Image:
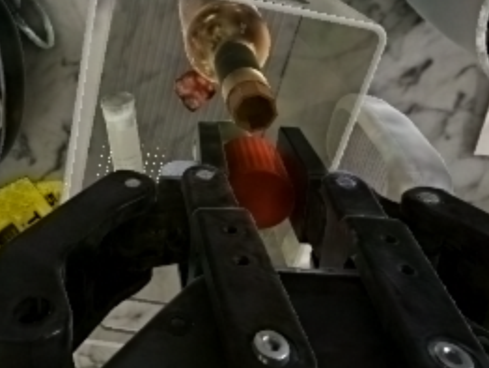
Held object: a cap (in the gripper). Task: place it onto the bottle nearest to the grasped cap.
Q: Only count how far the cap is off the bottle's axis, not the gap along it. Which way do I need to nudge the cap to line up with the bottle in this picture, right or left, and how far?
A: Right, 9 mm
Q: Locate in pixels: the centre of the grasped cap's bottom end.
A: (247, 164)
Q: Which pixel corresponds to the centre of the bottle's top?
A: (254, 112)
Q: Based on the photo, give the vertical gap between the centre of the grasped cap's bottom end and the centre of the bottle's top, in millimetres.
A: 36 mm
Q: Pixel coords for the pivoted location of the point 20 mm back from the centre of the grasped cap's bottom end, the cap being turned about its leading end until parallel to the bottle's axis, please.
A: (258, 202)
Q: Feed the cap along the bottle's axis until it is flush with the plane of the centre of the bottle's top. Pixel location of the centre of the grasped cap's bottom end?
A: (232, 114)
